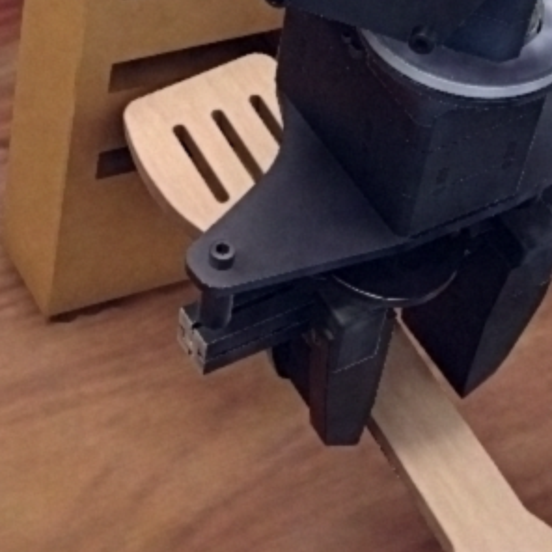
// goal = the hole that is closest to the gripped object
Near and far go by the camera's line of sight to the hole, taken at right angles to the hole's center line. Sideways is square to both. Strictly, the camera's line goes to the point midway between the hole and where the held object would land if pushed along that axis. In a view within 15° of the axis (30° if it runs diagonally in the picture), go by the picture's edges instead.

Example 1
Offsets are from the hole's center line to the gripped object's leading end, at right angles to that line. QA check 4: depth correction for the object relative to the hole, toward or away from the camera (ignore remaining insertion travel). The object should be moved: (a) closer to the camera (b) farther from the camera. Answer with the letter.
a
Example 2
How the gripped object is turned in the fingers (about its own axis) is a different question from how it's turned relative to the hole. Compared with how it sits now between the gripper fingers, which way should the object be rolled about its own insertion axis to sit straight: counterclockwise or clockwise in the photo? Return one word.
clockwise
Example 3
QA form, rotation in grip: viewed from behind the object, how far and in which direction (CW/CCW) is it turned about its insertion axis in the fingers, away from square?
7° CCW
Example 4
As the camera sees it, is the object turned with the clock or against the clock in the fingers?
against
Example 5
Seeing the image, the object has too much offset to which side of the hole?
The left
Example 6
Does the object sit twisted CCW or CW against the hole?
It sits twisted 13° CCW.
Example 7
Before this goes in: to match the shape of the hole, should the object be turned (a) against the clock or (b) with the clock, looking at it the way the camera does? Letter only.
b
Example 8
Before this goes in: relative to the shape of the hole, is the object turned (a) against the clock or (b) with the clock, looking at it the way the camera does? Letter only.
a
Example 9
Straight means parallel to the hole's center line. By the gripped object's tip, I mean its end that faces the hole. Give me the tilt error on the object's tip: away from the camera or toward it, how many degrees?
Toward the camera, 7°
